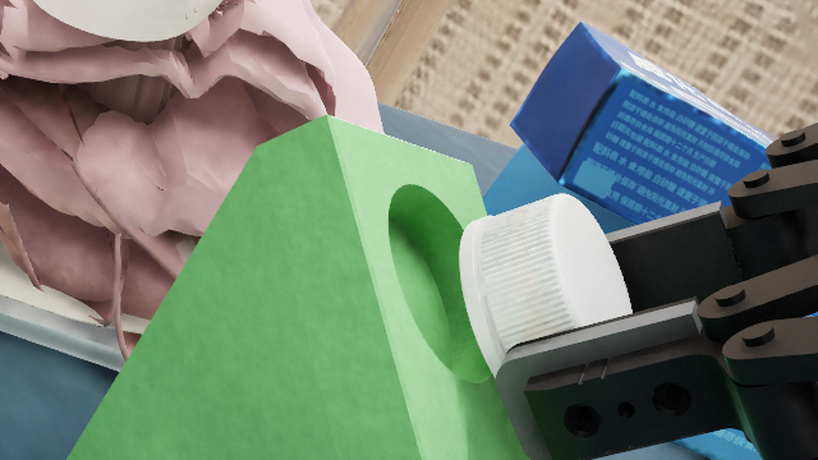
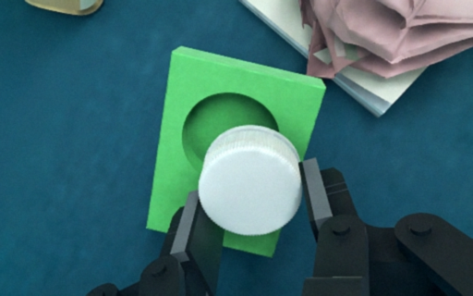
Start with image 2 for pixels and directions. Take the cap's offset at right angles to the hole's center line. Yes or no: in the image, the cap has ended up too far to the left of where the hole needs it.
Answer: No
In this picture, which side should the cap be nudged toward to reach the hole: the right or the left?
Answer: It should be nudged toward the left.
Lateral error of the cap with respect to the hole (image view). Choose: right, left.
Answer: Right
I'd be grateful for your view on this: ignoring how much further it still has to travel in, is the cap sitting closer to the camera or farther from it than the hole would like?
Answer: farther
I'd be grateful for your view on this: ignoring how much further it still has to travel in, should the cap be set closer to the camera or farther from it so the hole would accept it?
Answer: closer
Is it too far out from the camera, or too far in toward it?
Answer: Too far out from the camera, 8.1 mm.
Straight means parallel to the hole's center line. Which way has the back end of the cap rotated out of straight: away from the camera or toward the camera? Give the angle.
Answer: Away from the camera, 2°
